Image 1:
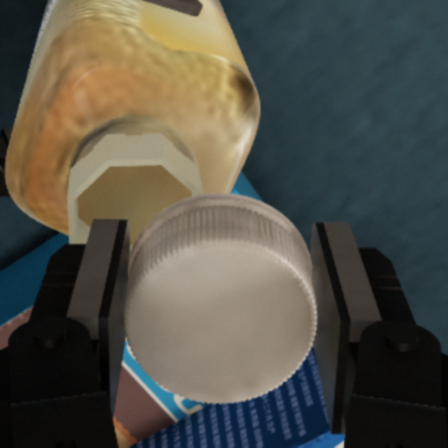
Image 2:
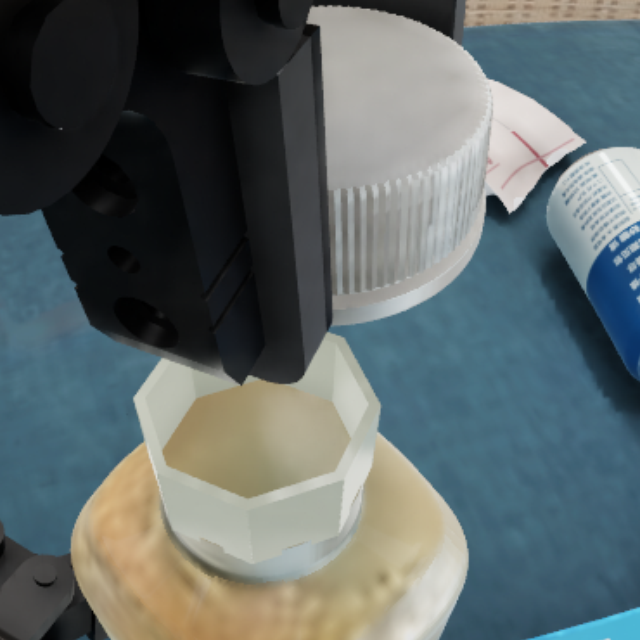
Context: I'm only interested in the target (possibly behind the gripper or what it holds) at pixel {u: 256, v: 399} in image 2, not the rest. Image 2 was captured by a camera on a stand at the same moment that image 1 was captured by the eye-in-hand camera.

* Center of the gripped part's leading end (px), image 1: [219, 276]
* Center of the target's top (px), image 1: [137, 221]
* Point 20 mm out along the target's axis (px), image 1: [140, 269]
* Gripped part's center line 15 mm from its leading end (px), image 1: [221, 318]
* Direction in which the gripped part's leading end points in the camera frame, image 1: [-0.03, -0.36, 0.93]
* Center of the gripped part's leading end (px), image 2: [326, 205]
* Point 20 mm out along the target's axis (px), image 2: [248, 284]
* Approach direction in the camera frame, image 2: [0.00, 0.59, 0.81]
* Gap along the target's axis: 20.2 mm
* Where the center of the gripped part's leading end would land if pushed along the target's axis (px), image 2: [322, 322]
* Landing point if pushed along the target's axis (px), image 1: [209, 227]

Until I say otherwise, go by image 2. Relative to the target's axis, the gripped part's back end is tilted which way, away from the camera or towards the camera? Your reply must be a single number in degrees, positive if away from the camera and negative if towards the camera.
-4

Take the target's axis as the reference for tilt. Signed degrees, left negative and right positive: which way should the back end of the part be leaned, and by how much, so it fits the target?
+3°

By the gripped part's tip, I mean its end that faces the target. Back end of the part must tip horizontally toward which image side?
Right

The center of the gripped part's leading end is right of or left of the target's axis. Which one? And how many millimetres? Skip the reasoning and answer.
Right, 8.8 mm

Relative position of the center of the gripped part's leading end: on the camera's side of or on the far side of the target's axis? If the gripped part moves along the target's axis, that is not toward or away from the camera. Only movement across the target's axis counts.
Far side

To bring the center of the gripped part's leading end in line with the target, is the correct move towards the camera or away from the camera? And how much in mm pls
Towards, 13.2 mm

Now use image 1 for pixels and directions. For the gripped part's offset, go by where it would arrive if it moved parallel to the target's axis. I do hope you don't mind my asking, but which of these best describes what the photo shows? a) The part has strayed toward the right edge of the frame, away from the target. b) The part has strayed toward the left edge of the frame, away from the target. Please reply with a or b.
a

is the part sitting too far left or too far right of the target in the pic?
too far right
